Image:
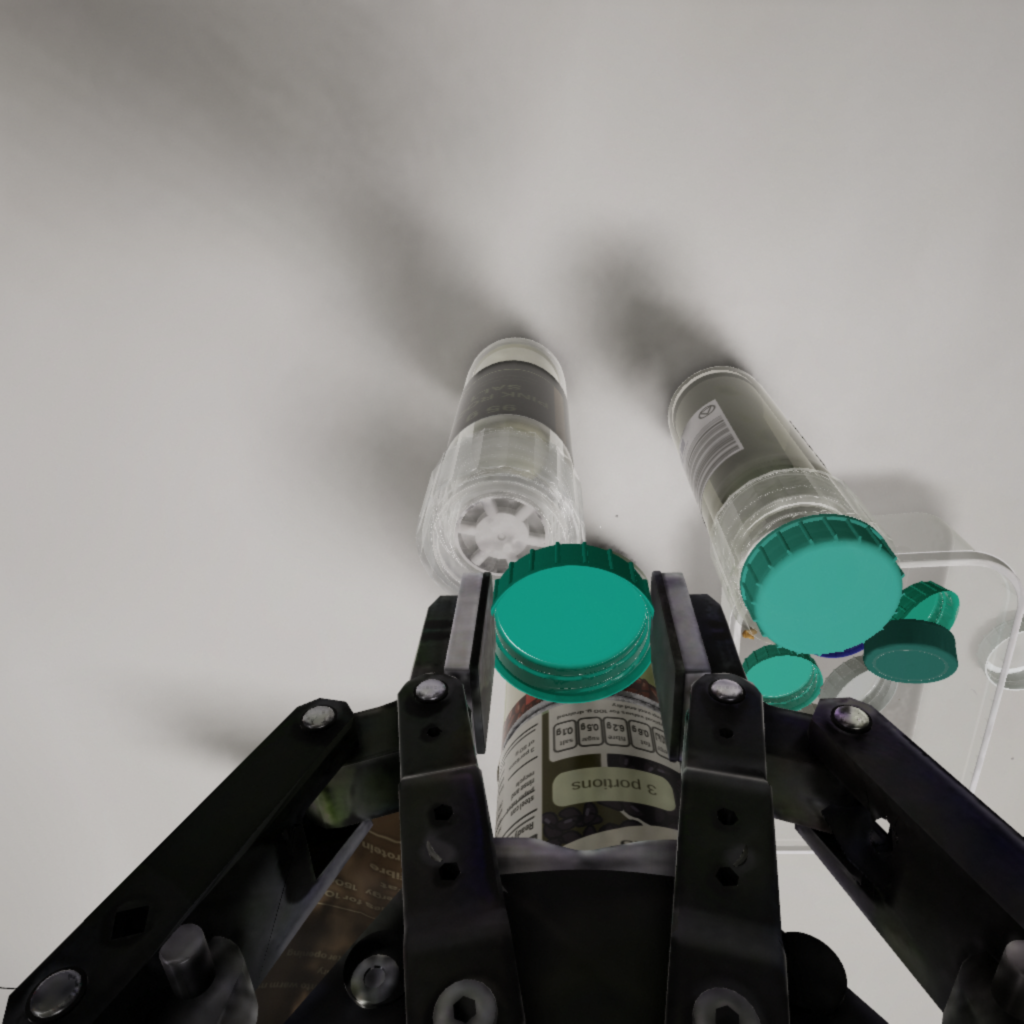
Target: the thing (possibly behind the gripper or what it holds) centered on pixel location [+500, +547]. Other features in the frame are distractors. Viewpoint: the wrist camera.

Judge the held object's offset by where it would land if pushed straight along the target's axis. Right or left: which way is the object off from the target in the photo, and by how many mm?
Right, 18.1 mm
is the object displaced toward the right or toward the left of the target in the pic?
toward the right
